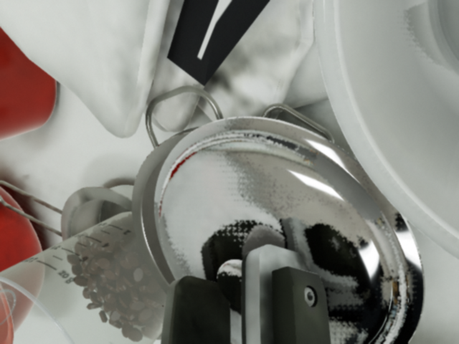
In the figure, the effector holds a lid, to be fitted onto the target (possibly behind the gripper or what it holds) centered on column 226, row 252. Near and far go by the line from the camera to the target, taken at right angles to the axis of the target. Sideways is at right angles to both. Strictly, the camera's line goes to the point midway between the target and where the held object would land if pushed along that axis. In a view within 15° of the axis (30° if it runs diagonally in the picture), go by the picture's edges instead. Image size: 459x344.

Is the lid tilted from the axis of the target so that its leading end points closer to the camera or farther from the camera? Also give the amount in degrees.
1° closer
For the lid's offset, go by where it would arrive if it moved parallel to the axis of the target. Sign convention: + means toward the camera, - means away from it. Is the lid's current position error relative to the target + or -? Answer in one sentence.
The error is +.
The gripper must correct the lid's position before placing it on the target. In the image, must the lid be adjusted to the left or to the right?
To the left
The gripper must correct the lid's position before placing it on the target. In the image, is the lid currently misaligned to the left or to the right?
To the right
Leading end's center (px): (266, 256)
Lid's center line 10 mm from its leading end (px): (252, 273)
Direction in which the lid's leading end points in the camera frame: [0.53, -0.37, 0.76]
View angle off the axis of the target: 47°
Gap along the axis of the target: 0.010 m
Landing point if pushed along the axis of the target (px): (279, 241)
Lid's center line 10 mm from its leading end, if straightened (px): (252, 273)
